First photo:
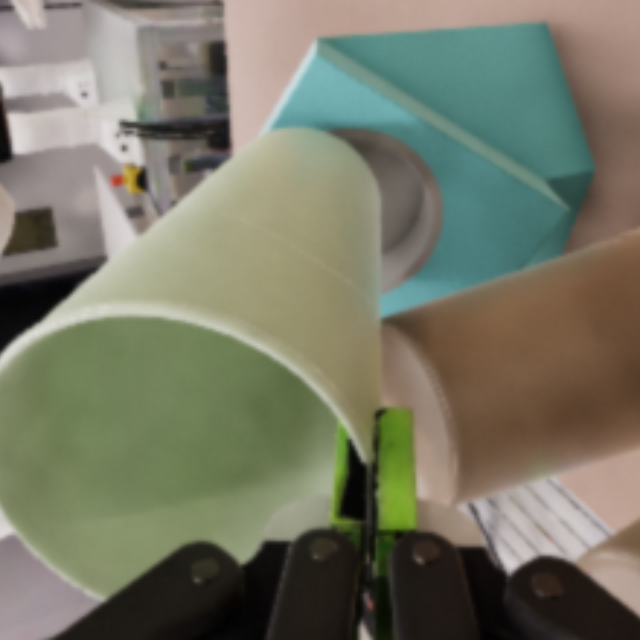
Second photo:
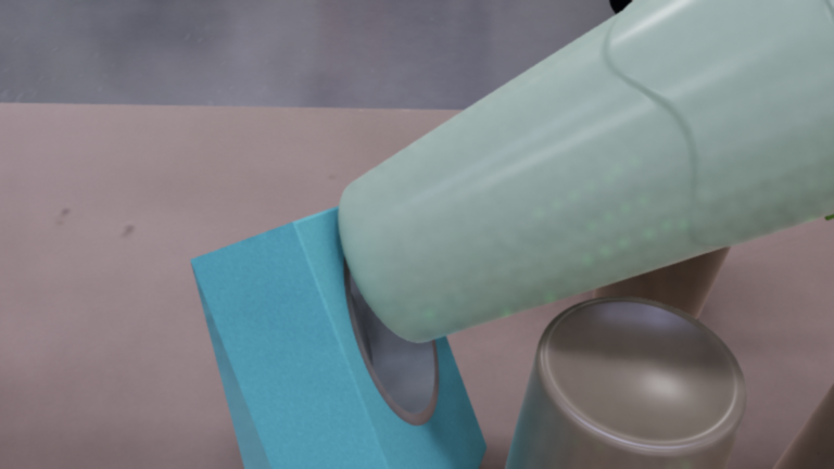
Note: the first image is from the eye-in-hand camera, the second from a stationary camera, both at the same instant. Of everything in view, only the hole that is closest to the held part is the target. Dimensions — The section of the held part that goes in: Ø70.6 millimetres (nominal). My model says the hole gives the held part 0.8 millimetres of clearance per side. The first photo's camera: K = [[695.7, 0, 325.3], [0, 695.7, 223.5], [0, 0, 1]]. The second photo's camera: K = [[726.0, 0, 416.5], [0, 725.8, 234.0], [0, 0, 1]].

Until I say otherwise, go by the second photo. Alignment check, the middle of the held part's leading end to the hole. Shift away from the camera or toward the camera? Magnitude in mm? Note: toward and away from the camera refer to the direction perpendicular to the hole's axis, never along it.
Away, 5 mm
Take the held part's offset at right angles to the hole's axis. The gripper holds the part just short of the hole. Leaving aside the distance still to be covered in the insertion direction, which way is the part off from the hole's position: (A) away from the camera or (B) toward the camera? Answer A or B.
B
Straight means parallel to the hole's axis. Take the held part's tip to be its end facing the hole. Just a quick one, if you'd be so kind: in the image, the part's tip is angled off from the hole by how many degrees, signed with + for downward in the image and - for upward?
+5°
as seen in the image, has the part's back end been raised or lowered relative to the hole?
it's been raised.
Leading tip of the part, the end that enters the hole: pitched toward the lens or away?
Away
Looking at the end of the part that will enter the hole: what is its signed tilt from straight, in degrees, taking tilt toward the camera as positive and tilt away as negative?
-6°
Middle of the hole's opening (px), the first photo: (349, 218)
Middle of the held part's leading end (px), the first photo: (301, 202)
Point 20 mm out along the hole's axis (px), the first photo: (351, 237)
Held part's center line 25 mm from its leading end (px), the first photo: (290, 226)
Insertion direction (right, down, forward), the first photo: [0.00, -0.39, 0.92]
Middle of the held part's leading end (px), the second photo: (389, 261)
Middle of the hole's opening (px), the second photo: (395, 320)
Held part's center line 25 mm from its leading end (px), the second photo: (445, 235)
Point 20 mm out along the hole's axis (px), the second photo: (442, 306)
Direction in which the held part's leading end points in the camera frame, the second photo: [-0.83, 0.39, 0.40]
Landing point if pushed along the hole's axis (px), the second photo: (373, 266)
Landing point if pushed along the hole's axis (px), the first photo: (301, 196)
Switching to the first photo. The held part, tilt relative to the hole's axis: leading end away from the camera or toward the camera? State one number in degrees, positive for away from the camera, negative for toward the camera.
-1
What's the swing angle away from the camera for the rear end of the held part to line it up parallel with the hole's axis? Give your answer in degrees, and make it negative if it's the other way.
-1
